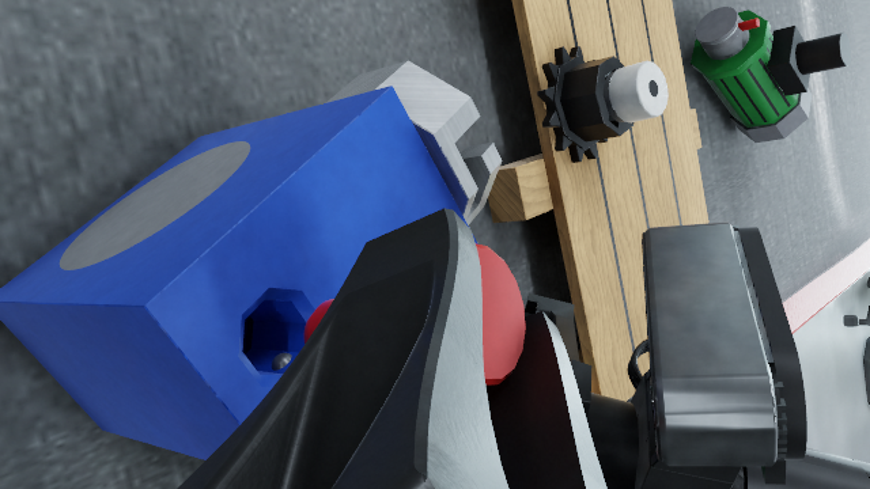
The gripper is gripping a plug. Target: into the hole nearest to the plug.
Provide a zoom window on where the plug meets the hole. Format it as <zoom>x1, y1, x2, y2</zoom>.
<zoom>170, 99, 560, 489</zoom>
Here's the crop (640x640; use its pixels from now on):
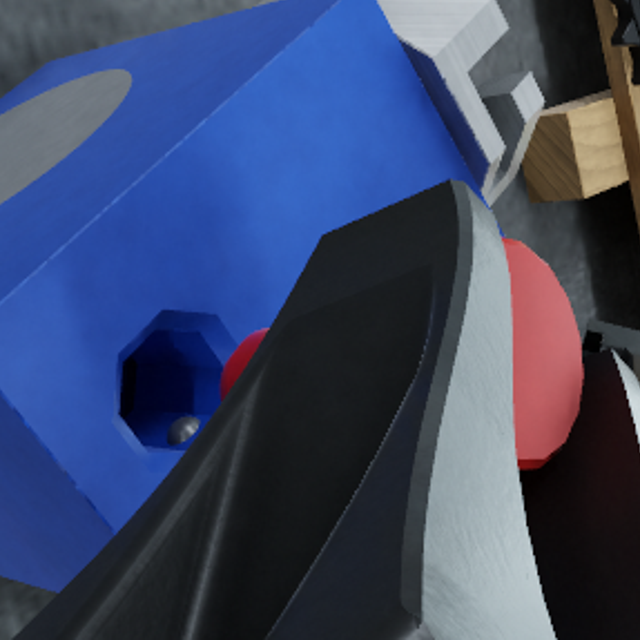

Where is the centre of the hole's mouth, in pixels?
[184, 391]

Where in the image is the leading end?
[253, 392]

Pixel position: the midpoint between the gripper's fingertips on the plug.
[483, 312]

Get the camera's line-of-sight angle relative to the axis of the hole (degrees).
35°

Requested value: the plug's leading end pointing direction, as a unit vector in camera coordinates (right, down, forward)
[-0.77, 0.18, 0.61]

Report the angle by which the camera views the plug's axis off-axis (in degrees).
43°

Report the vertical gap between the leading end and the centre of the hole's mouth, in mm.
12.6 mm

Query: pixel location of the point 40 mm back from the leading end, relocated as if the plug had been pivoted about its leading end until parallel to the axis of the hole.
[476, 404]

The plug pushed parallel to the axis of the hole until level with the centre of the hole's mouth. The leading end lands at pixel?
[197, 389]

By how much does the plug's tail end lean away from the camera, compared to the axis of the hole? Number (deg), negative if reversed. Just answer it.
5

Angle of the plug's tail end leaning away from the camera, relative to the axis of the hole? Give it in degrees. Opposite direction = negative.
5

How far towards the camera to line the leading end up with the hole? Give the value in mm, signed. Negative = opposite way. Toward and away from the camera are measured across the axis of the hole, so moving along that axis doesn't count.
2.2

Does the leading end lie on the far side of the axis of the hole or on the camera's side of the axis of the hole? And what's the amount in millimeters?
Far side, 2.2 mm

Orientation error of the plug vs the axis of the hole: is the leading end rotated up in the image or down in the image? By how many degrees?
Down, 8°

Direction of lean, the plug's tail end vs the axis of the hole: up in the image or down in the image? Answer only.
Up
